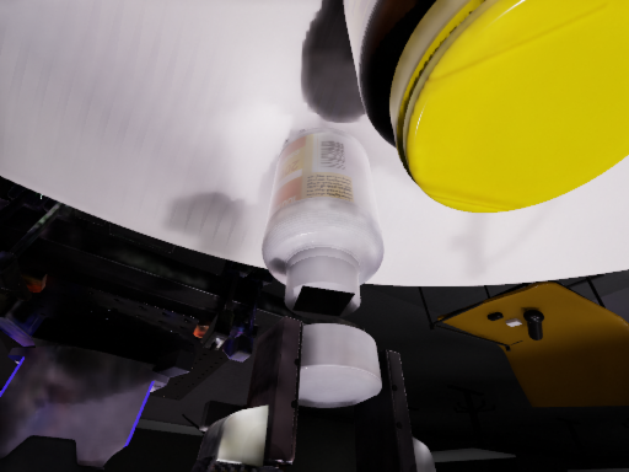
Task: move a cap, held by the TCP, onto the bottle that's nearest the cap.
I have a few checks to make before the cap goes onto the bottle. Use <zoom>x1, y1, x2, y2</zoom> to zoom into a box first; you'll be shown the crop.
<zoom>230, 240, 400, 410</zoom>
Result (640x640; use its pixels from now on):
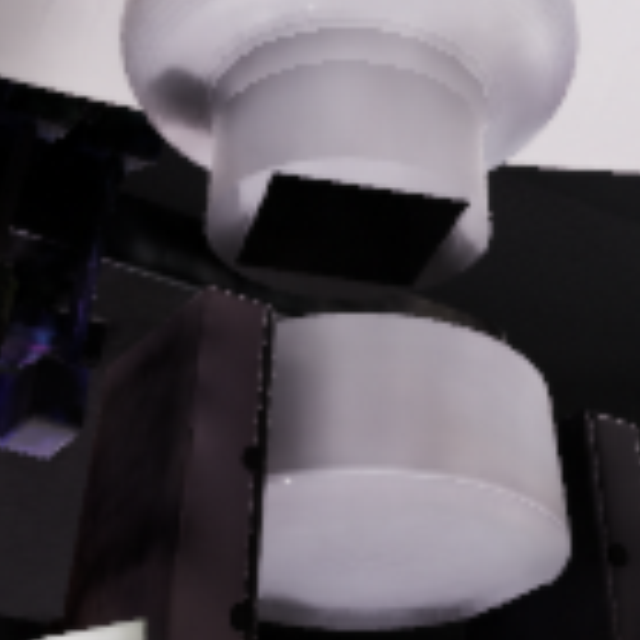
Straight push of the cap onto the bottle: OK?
No. Tilt the cap's tail end 5.5 degrees further from the camera, pivoting on its leading end. Shift the cap 7.0 mm nearer to the camera. Then slide it straight on.
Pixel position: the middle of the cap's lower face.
(356, 412)
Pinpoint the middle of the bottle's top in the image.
(347, 235)
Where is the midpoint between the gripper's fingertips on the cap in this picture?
(380, 386)
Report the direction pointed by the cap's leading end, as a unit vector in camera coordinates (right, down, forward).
[0.01, -0.68, 0.73]
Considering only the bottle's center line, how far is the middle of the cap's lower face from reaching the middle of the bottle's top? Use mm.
16.5 mm
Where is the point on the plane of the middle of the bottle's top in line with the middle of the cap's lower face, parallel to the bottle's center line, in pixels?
(356, 266)
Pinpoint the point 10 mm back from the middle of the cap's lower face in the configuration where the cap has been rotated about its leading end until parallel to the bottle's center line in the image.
(357, 516)
